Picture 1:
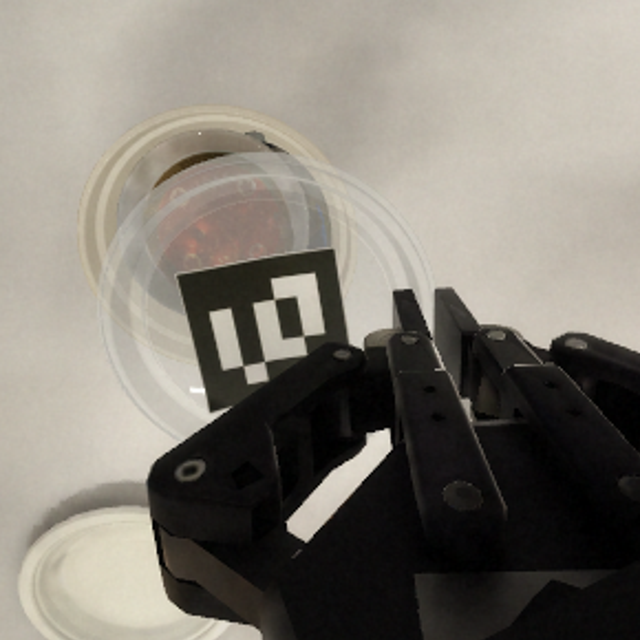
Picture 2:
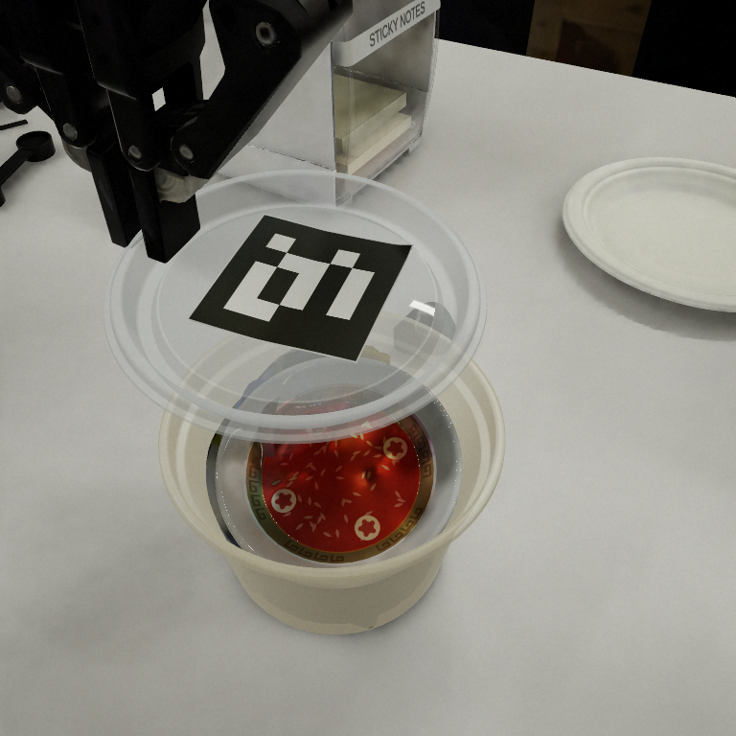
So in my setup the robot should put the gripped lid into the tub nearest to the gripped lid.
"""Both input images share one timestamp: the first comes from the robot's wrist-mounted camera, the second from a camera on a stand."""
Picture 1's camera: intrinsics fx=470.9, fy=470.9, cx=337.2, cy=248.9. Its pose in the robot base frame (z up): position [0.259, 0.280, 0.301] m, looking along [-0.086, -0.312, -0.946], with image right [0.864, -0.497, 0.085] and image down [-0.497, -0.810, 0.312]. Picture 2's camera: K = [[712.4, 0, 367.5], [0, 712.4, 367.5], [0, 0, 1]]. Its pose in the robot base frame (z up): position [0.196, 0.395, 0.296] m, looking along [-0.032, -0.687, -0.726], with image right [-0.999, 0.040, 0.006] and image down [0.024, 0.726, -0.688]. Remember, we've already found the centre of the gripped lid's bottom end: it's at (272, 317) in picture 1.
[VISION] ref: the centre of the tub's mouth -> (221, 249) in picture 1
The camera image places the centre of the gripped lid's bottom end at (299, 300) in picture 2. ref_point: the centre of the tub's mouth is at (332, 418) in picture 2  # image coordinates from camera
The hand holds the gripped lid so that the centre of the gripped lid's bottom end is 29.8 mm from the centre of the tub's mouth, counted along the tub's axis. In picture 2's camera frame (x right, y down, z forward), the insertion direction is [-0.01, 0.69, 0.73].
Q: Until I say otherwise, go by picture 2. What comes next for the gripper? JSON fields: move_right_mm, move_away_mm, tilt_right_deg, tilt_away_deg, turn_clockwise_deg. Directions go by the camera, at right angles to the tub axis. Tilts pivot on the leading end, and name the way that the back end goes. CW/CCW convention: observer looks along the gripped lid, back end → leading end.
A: {"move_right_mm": 8.4, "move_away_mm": -26.2, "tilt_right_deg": -1, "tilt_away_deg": 4, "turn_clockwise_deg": 0}
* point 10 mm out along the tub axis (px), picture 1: (217, 257)
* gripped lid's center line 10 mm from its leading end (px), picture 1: (268, 328)
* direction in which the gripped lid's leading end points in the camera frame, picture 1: [-0.03, -0.27, 0.96]
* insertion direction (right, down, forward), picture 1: [-0.09, -0.31, 0.95]
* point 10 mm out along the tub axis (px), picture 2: (331, 398)
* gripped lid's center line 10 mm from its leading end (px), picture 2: (298, 278)
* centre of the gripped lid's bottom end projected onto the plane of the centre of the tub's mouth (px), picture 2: (304, 363)
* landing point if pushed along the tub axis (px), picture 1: (275, 286)

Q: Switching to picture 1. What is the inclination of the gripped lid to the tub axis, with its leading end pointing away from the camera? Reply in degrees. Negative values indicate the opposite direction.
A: 1
